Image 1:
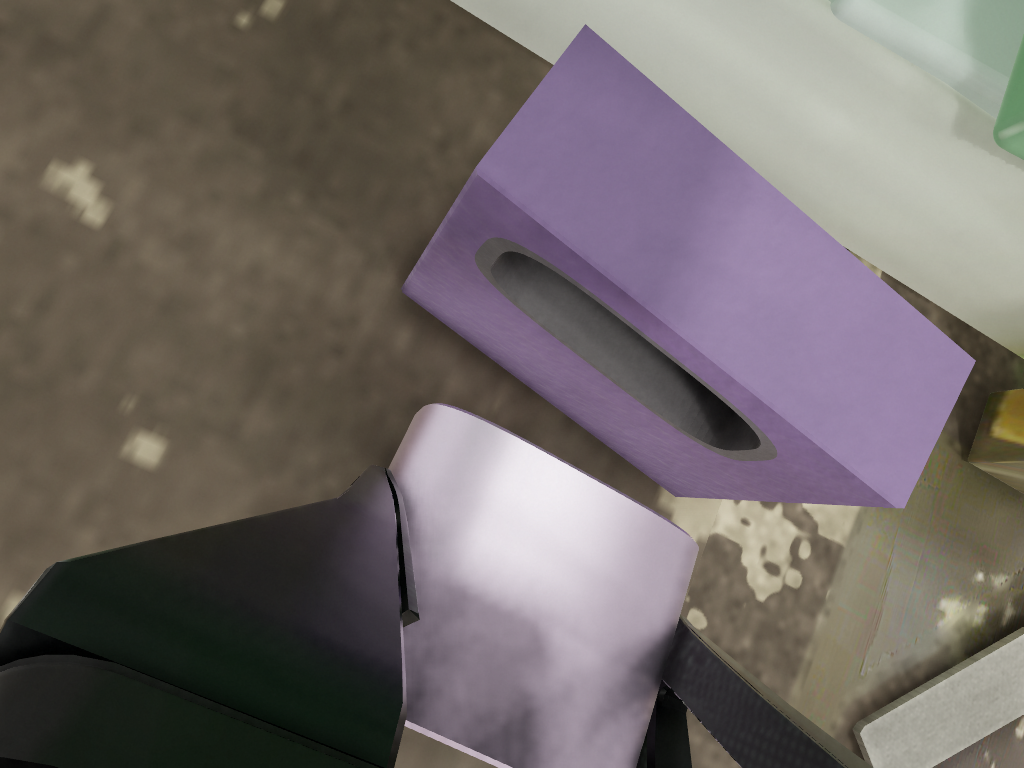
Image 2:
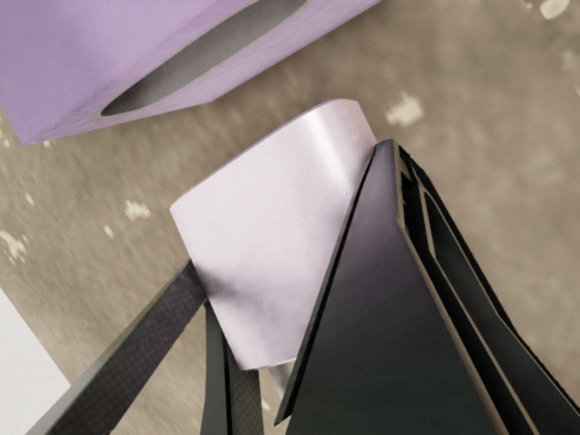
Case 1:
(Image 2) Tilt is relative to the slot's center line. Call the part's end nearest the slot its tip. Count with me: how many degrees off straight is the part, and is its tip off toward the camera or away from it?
13.8 degrees, away from the camera.

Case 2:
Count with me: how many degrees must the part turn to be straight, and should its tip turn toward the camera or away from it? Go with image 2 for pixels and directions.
13.8 degrees, toward the camera.

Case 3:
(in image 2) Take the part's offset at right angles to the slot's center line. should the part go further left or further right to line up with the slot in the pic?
further left
